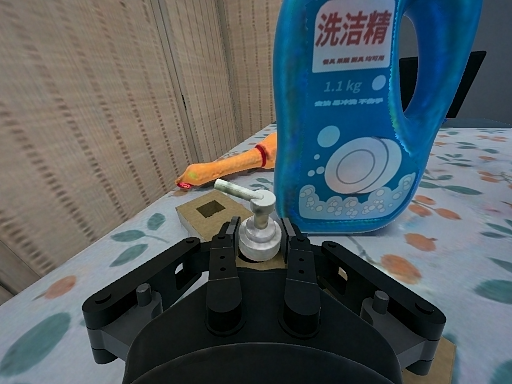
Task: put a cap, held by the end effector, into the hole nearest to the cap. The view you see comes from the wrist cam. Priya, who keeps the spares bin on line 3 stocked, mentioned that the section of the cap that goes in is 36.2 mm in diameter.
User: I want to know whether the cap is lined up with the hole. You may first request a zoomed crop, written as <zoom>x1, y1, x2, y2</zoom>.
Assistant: <zoom>200, 160, 330, 290</zoom>
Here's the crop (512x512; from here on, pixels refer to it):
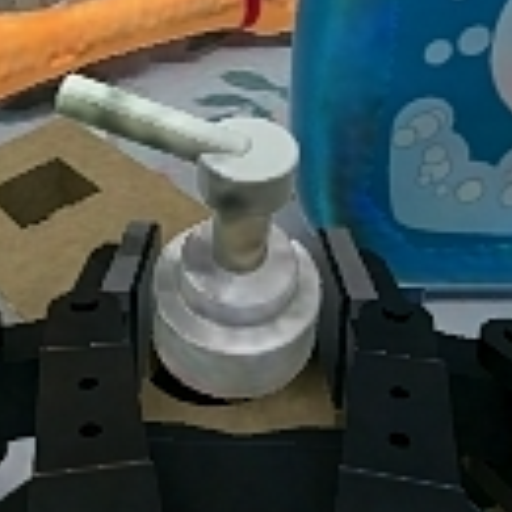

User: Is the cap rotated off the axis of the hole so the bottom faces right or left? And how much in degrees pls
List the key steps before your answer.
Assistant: Bottom at [233, 325]
50 mm back along its center line: [247, 158]
If it were straight, that would be at [219, 136]
The difference has a component of 25.5 px right
At about 5.46 px/mm, that's 25.5 / 5.46 = 4.7 mm
Its back end leans asin(4.7 / 50) = 5° that way, so its bottom points left
=> Left, 5 deg

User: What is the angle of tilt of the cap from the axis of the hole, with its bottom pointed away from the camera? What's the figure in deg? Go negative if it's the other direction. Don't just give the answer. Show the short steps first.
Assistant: If it were straight, the cap would be seen about 43° from end-on
It's seen about 35° from end-on
Its back end leans 43 - 35 = 8° closer to the camera, so its bottom points farther from the camera
=> 8
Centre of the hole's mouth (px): [218, 336]
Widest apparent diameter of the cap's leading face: 162 px
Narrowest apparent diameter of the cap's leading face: 137 px
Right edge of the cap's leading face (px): [312, 323]
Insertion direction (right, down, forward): [0.06, 0.85, 0.52]
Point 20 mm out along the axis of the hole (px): [212, 269]
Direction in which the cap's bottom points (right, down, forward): [-0.04, 0.78, 0.63]
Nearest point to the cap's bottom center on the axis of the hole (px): [217, 326]
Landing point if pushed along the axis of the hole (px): [233, 335]
